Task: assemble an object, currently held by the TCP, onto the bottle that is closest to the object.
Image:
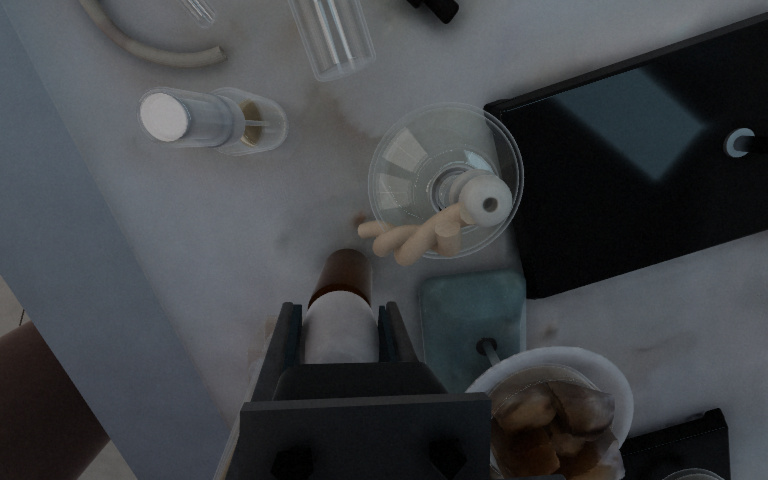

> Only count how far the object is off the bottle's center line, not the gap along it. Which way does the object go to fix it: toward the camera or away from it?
Away from the camera, 8.4 mm.
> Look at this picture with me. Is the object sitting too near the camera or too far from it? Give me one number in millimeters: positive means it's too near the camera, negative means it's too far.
+8.4 mm
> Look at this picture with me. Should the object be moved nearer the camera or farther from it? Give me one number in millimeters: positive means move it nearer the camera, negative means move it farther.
-8.4 mm
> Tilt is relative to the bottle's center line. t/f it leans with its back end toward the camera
true
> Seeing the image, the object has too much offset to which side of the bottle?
The right
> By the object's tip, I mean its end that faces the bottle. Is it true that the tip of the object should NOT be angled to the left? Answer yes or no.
yes
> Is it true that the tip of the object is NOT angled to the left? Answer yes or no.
no
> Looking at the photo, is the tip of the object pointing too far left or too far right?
It's pointing too far left.
